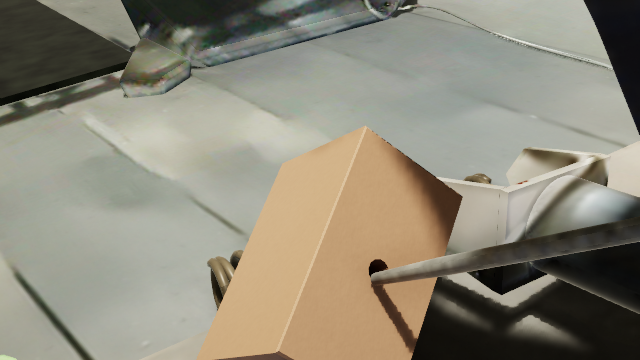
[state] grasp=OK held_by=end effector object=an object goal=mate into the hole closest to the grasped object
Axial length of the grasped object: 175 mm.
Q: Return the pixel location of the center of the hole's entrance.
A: x=378, y=271

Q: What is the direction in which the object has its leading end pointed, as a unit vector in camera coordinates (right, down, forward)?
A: [-0.61, 0.21, 0.76]

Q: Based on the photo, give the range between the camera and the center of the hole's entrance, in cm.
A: 20.7 cm

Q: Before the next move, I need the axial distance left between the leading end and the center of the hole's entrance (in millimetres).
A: 1.0 mm

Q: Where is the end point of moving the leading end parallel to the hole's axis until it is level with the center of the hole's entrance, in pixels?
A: x=372, y=279

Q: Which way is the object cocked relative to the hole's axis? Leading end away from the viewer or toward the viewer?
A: Toward

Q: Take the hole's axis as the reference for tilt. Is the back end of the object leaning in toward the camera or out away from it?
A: away

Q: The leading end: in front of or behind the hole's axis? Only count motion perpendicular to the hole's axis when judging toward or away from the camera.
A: In front

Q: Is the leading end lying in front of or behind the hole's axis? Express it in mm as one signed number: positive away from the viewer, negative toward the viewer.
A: -2.3
